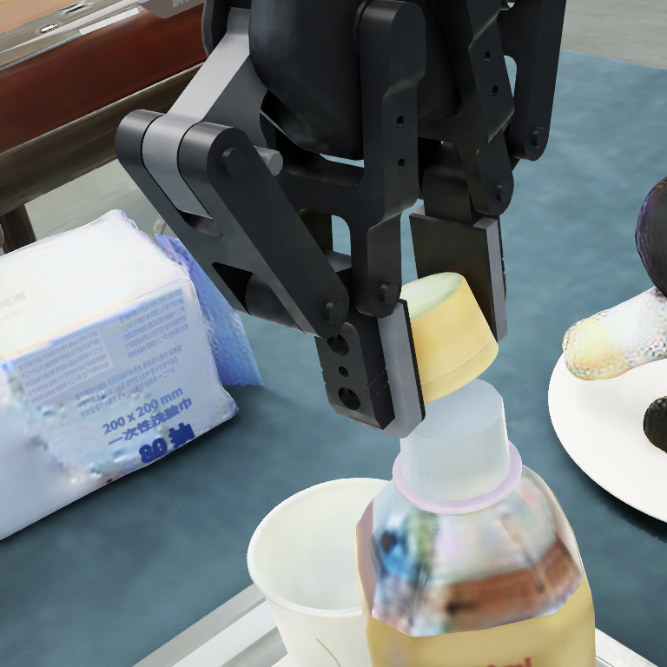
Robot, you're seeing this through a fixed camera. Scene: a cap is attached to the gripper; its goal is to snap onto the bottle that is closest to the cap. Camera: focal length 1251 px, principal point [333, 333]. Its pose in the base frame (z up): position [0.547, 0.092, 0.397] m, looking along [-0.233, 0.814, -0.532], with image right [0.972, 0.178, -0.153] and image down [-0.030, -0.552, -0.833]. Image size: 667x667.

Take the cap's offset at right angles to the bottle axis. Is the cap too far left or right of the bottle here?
left

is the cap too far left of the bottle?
yes

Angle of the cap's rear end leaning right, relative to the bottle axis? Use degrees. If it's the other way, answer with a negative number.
-18

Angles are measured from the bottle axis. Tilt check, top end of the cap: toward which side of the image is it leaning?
Left

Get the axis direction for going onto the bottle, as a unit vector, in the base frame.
[0.00, 0.00, -1.00]

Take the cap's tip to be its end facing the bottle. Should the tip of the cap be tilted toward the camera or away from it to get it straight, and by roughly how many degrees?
Away from the camera, 14°

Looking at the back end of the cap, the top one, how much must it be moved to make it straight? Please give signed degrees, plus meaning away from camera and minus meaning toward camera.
-14°

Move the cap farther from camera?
No

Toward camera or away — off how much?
1.7 mm away from the camera.

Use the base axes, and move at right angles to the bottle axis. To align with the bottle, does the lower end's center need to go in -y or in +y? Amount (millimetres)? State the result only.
-y, 1.4 mm

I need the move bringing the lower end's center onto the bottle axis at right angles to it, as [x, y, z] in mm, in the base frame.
[1.6, -1.4, 0.0]

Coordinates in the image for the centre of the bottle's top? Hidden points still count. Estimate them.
[450, 406]

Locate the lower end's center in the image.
[440, 373]

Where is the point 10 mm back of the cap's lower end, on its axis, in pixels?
[423, 340]

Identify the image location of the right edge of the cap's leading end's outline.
[498, 347]

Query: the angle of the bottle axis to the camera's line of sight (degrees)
54°

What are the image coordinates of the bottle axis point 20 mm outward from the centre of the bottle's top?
[441, 341]

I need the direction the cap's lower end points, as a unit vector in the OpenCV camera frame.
[0.45, 0.85, 0.27]

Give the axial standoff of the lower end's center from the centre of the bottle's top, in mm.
9.4 mm

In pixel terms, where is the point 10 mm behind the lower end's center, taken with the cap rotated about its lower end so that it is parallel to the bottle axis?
[436, 340]

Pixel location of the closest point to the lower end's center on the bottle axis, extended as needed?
[446, 376]

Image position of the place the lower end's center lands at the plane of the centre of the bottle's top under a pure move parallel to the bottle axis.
[444, 403]
